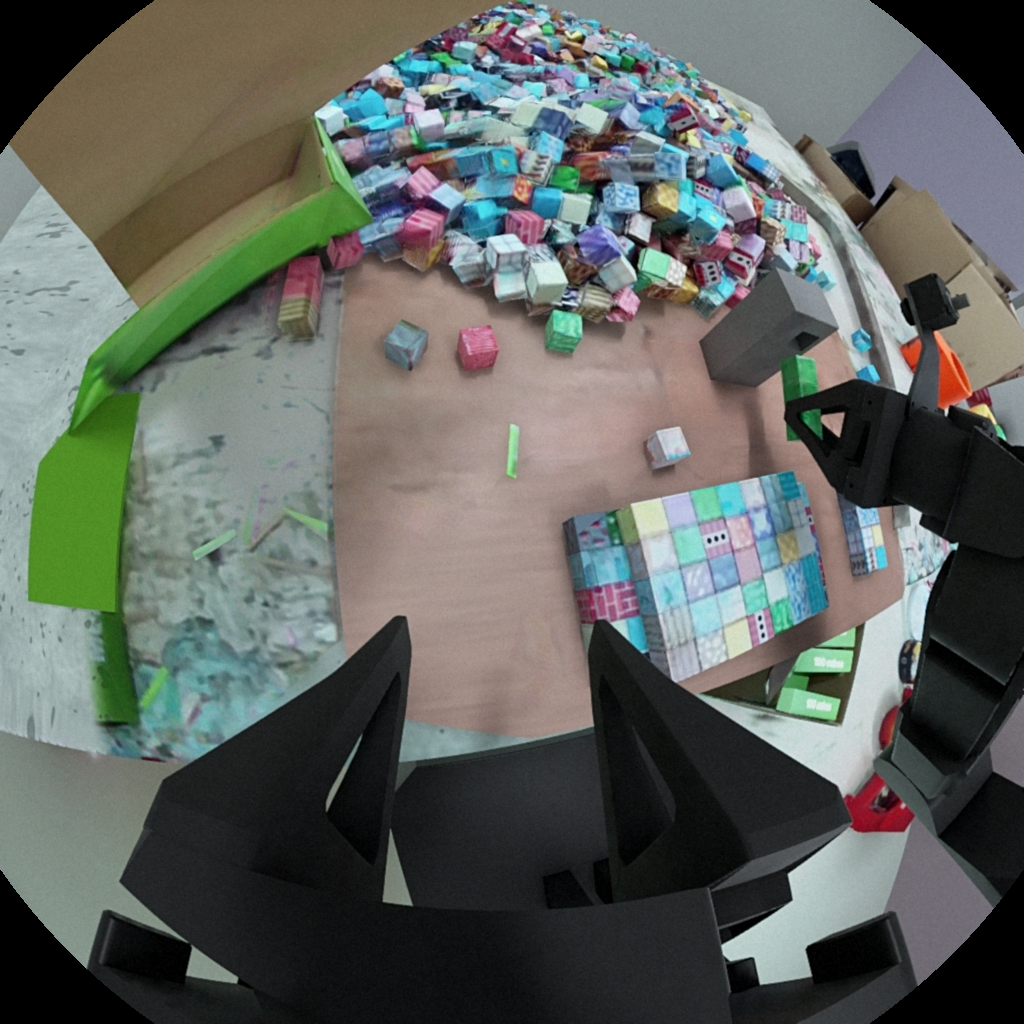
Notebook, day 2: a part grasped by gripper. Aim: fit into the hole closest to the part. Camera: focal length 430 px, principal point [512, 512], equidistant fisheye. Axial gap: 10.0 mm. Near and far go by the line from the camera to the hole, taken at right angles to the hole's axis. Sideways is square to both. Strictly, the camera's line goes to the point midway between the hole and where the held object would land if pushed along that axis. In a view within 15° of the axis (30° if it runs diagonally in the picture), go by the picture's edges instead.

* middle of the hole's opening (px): [802, 341]
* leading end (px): [797, 359]
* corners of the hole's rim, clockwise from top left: [783, 345], [802, 331], [820, 337], [801, 351]
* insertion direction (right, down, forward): [-0.08, -0.97, 0.21]
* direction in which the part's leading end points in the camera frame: [-0.04, -1.00, -0.07]
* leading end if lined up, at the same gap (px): [806, 353]
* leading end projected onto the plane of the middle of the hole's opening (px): [792, 348]
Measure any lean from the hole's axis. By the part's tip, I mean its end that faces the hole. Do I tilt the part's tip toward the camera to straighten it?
No.
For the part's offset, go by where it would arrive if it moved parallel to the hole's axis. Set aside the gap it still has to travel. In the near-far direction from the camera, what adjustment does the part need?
Move it nearer the camera.
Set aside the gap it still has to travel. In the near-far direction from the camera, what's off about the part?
It's too far from the camera.
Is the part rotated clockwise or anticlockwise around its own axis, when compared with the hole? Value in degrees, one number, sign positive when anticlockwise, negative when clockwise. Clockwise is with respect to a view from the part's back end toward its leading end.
7
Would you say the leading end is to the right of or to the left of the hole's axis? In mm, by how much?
8.8 mm left
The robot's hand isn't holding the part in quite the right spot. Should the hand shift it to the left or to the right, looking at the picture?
It should shift it to the right.
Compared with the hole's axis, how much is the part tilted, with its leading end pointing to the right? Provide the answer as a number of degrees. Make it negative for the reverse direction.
13
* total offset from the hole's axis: 10.3 mm
